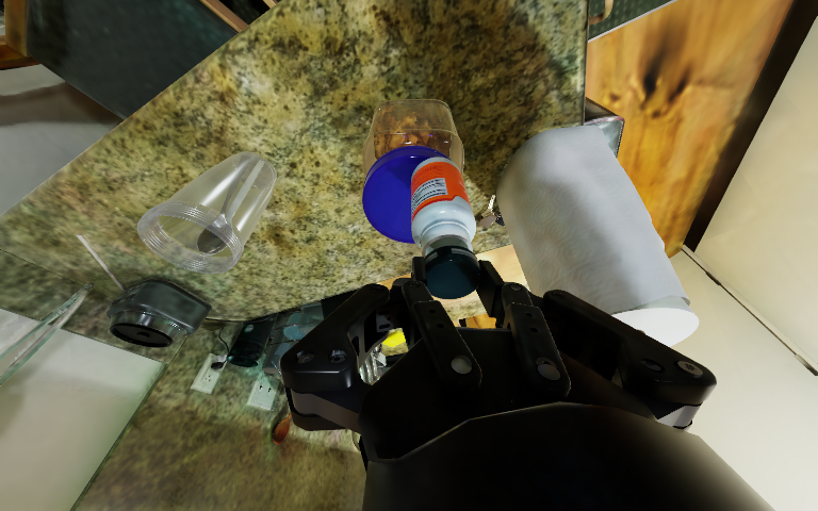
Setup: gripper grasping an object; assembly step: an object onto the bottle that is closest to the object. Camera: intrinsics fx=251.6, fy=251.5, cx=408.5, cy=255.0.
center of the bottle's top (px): (447, 253)
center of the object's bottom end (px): (449, 266)
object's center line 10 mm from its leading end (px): (450, 277)
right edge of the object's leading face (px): (478, 262)
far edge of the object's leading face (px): (452, 285)
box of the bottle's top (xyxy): [421, 234, 472, 270]
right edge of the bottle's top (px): (472, 249)
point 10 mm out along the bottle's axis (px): (448, 263)
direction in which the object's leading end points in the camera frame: [0.01, -0.66, 0.75]
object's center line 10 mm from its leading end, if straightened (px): (451, 278)

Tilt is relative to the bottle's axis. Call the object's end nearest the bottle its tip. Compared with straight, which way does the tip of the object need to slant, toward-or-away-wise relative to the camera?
Toward the camera

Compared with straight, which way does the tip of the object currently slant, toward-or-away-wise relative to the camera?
Away from the camera

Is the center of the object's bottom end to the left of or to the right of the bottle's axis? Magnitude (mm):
0.2 mm right
